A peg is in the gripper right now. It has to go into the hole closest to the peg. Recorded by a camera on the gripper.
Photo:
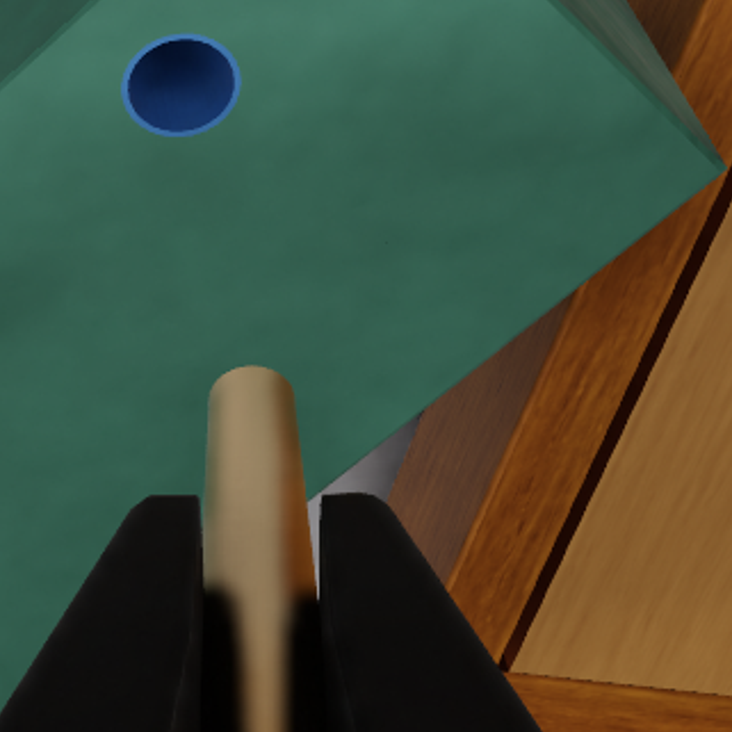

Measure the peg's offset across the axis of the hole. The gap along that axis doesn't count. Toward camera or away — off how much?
2.2 mm away from the camera.

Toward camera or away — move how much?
2.2 mm toward the camera.

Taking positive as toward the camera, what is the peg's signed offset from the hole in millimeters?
-2.2 mm

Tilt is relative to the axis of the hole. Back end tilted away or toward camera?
toward

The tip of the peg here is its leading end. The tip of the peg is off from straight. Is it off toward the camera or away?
away

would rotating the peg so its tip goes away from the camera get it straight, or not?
no

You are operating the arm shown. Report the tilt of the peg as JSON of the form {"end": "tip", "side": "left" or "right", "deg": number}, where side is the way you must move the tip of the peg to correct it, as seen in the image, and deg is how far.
{"end": "tip", "side": "left", "deg": 7.0}

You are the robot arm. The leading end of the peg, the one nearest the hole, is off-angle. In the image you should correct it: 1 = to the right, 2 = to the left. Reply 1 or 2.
2

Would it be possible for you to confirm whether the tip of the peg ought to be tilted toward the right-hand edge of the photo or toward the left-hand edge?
It ought to be tilted toward the left-hand edge.
